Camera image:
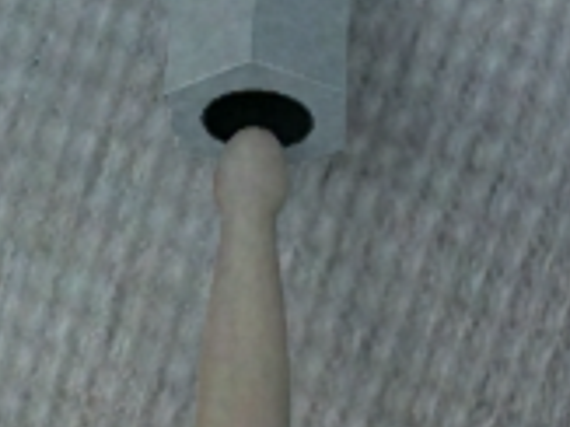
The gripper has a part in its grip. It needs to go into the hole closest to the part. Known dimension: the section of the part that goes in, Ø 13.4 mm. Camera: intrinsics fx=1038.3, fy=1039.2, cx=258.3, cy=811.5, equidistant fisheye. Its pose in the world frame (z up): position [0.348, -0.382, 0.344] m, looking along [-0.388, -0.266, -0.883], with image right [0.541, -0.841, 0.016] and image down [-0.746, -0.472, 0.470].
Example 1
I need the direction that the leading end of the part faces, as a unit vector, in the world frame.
[0.78, 0.45, -0.43]
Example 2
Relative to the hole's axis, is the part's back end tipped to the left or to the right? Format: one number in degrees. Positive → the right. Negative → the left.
1
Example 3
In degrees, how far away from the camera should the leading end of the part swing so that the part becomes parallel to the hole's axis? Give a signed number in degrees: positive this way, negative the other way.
1
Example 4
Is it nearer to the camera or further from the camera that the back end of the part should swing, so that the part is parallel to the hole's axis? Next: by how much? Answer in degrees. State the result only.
nearer, 1°
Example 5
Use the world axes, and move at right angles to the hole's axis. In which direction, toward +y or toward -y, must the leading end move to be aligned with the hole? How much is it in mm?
-y, 1 mm
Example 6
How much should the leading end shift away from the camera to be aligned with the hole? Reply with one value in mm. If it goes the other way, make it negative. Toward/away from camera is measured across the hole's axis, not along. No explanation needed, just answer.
3
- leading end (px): [254, 132]
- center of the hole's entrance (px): [257, 121]
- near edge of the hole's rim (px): [259, 90]
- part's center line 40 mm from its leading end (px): [246, 324]
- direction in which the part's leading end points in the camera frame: [0.03, -1.00, -0.05]
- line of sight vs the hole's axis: 53°
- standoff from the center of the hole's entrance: 5 mm
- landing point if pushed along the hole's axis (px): [256, 111]
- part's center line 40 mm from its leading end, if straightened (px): [242, 321]
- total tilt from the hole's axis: 2°
